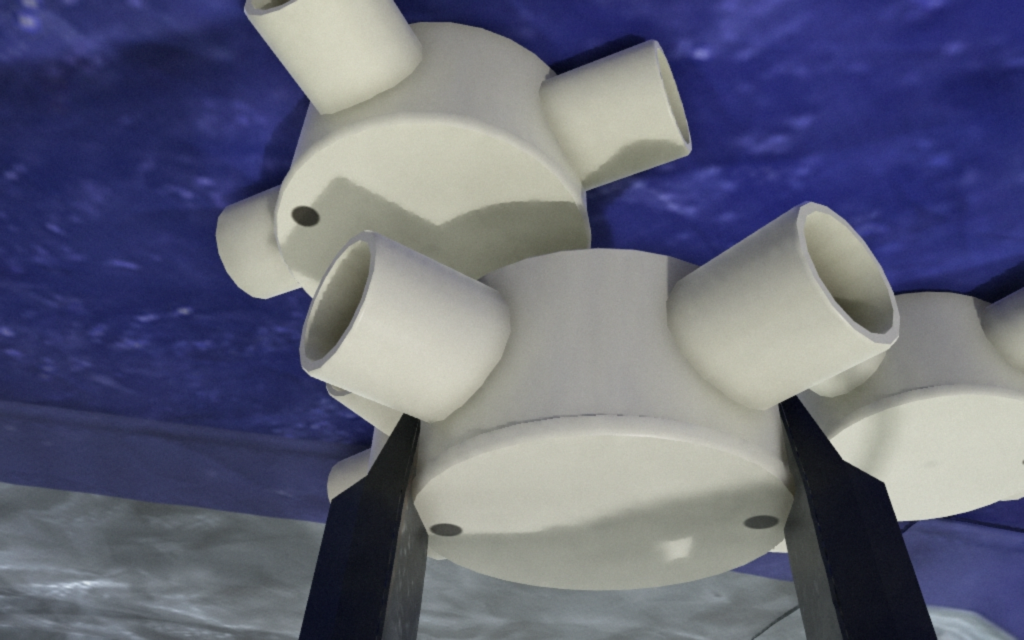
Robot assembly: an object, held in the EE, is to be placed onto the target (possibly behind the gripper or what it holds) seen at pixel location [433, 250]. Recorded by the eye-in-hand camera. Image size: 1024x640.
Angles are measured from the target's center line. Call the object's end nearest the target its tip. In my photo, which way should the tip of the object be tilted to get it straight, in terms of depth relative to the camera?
Away from the camera
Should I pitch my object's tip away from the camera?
Yes.
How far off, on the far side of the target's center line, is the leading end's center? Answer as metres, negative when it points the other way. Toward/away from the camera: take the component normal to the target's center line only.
0.0026
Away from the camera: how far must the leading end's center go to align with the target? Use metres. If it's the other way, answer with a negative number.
-0.0026
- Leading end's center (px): [594, 351]
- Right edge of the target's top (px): [592, 256]
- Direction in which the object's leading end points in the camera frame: [0.03, -0.81, 0.59]
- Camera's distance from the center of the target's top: 18.7 cm
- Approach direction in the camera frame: [0.03, -0.76, 0.65]
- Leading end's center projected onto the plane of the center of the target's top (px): [590, 264]
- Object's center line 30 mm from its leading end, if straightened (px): [600, 486]
